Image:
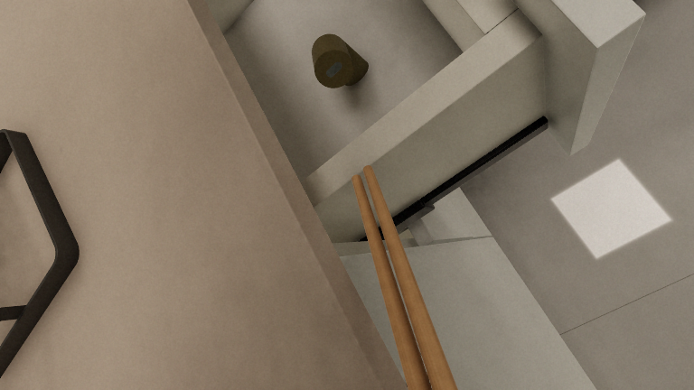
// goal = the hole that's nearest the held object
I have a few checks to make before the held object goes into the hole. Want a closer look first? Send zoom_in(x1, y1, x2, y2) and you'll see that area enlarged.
zoom_in(240, 0, 520, 280)
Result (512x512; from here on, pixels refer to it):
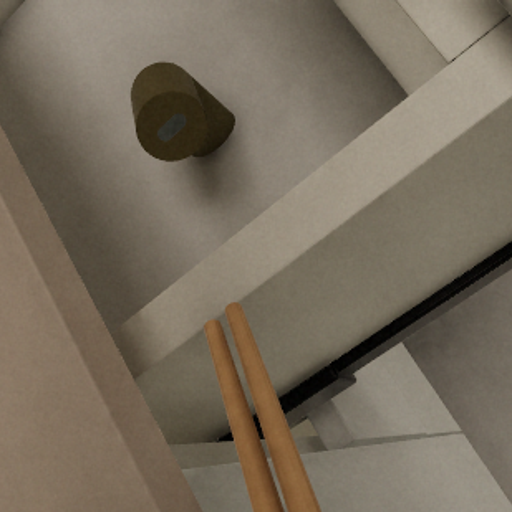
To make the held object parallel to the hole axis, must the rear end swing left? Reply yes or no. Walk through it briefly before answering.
Leading end at [222, 316]
50 mm back along its center line: [266, 450]
If it were straight, that would be at [258, 450]
The difference has a component of 7.2 px right
At about 4.77 px/mm, that's 7.2 / 4.77 = 1.5 mm
Its rear end leans asin(1.5 / 50) = 2° that way, so its leading end points left
So: yes
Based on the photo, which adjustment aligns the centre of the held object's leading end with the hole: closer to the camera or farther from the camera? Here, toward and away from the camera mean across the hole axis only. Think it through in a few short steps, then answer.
Leading end at [222, 316], hole at [171, 127]
Gap along the axis ≈ 145.5 mm
Pushed straight in, it lands at [169, 123]
Its miss has a component of 4.8 px closer to the camera
Scale that way ≈ 2.3 px/mm
Offset = 4.8 / 2.3 = 2.1 mm
So: farther
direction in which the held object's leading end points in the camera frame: [-0.15, -0.61, 0.78]
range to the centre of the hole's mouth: 31.9 cm
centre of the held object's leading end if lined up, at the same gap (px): [225, 322]
